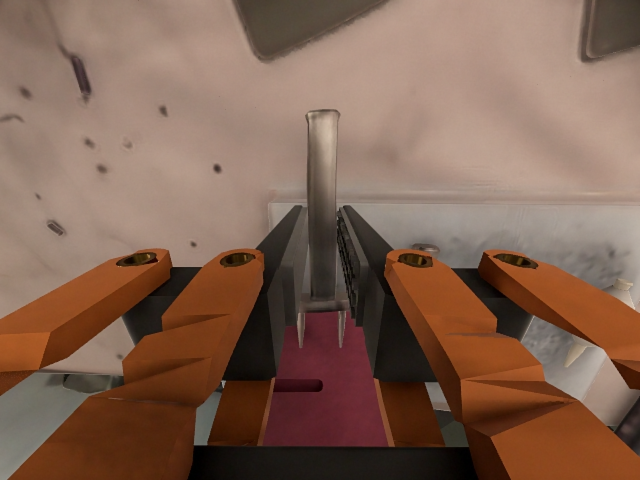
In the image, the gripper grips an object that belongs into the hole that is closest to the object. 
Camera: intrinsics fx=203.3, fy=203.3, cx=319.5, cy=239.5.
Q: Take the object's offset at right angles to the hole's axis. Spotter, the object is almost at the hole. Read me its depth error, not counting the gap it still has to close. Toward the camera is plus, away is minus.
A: -15.8 mm
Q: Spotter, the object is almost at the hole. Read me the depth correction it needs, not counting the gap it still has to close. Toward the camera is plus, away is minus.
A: +15.8 mm
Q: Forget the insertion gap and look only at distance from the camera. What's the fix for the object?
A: Move it toward the camera.
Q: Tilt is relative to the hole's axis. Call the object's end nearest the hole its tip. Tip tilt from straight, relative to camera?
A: 7° toward the camera.
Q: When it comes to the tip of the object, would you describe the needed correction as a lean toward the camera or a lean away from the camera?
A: Away
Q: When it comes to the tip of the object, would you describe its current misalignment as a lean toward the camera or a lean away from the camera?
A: Toward
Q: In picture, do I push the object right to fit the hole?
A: No
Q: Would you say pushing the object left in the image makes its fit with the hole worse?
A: No
